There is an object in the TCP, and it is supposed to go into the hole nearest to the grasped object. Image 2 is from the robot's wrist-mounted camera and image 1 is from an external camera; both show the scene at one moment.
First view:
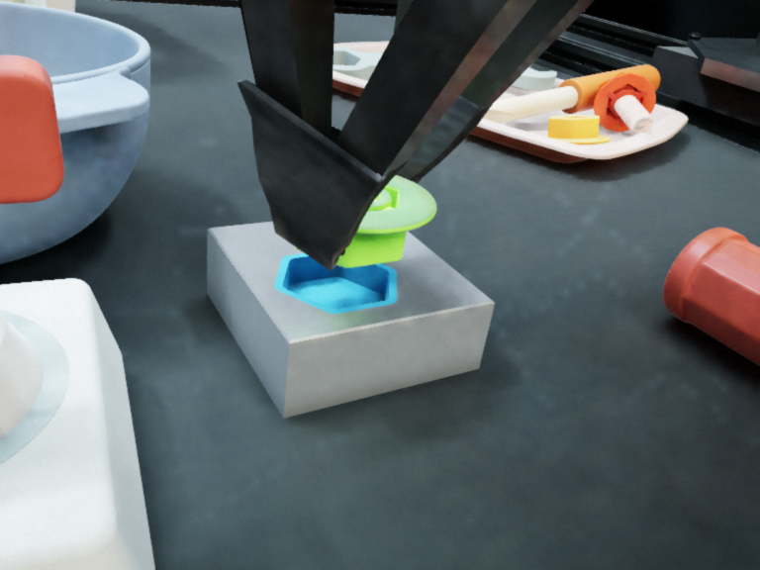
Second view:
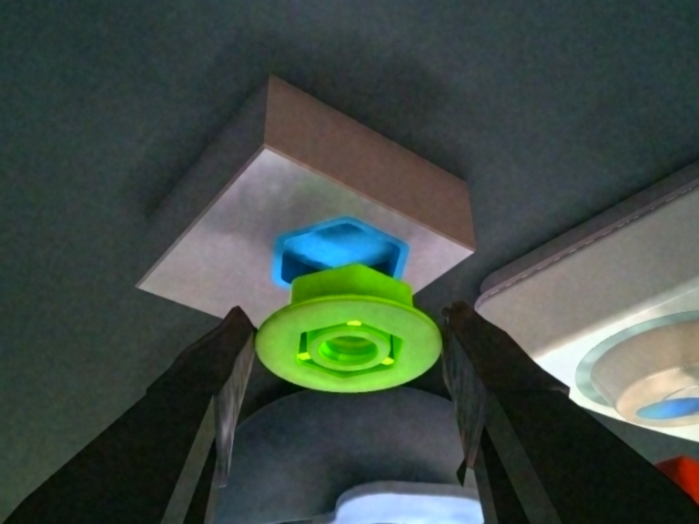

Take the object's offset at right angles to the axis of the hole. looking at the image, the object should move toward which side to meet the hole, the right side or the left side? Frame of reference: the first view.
the left side
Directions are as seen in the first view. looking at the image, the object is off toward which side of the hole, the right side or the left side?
the right side
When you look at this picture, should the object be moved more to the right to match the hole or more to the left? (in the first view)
left
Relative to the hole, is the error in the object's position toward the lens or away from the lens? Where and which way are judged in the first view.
Toward the lens
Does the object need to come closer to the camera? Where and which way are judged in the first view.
No.
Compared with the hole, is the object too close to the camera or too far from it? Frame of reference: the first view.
Too close
